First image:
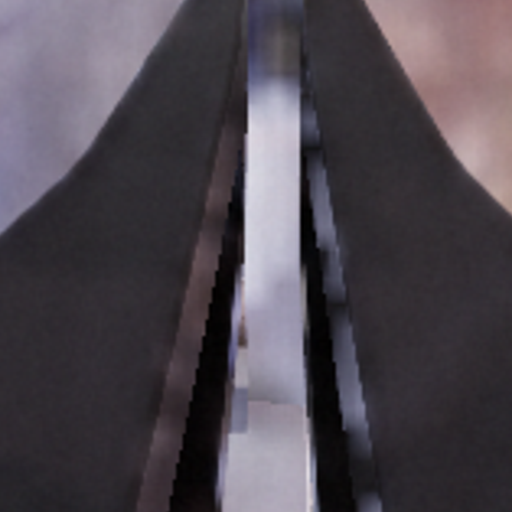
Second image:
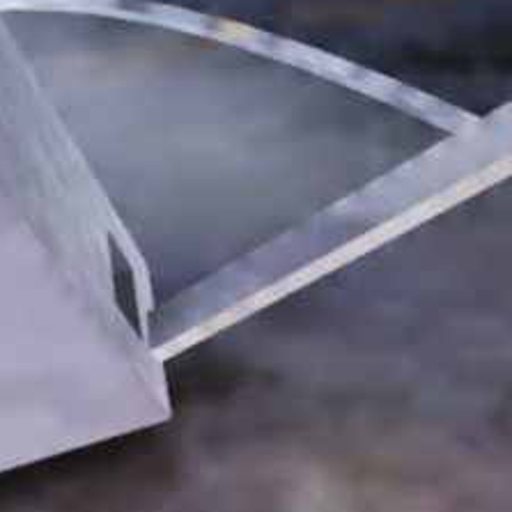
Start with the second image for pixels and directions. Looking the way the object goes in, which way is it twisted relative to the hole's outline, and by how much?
Clockwise, 8°

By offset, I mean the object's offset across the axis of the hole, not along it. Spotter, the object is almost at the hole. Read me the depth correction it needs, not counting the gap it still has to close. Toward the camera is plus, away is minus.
-6.6 mm

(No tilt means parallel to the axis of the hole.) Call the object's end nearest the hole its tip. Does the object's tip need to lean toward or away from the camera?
It needs to lean toward the camera.

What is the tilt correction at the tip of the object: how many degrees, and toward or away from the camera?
10° toward the camera

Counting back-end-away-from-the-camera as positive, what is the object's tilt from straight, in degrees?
-10 degrees

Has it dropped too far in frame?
Yes

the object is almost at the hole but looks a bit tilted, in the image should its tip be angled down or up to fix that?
its tip should be angled up.

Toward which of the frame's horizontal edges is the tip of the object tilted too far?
Toward the bottom edge
